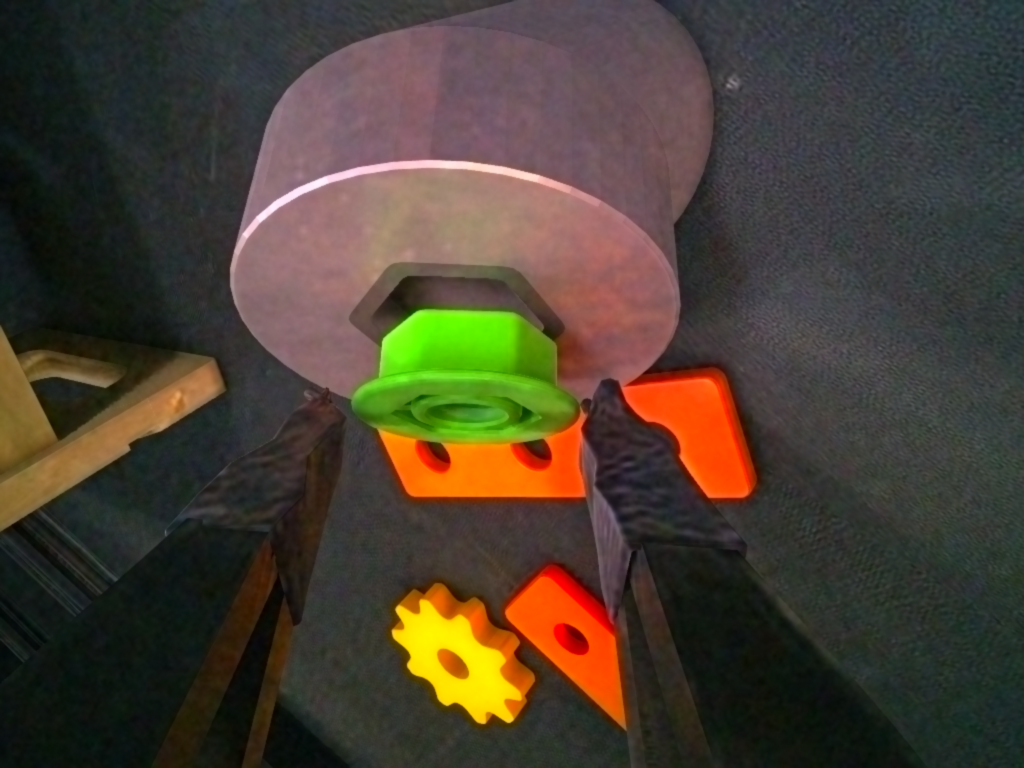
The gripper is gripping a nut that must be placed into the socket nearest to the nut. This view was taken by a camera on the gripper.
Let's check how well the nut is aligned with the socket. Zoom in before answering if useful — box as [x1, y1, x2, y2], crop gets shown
[230, 180, 650, 600]
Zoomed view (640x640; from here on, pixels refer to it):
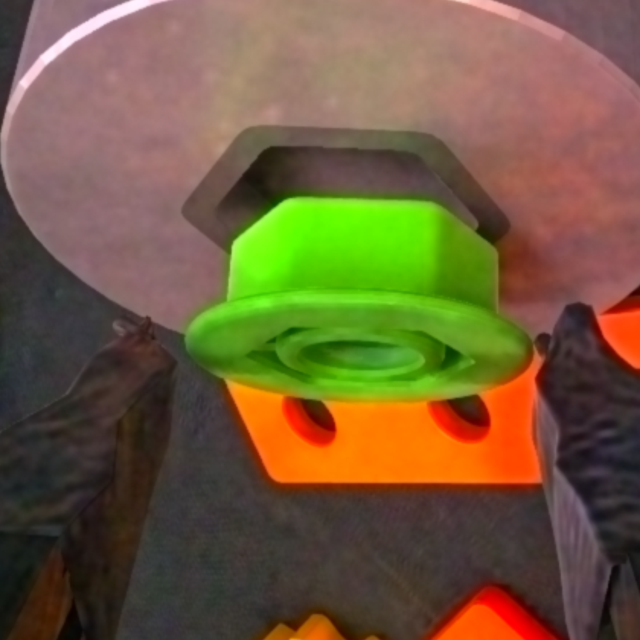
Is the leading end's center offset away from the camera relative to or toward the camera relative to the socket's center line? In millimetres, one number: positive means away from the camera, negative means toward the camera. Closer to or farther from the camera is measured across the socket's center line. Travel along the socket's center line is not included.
-2.2
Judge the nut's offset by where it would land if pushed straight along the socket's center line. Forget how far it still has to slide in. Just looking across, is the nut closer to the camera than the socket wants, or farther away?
closer
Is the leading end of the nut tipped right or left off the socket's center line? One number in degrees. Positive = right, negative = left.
-1.6
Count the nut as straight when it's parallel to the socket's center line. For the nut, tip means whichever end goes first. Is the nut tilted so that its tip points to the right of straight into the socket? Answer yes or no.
no
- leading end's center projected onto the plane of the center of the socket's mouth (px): [367, 209]
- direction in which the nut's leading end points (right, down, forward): [0.02, -0.95, 0.32]
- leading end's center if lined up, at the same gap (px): [343, 255]
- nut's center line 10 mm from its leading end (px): [361, 337]
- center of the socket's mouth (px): [346, 219]
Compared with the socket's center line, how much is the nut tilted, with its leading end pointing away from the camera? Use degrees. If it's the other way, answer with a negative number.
-10.5
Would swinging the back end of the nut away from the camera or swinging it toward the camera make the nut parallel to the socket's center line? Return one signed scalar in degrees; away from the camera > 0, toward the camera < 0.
-10.5
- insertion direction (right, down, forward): [0.03, -0.87, 0.49]
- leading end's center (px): [365, 245]
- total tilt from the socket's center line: 10.6°
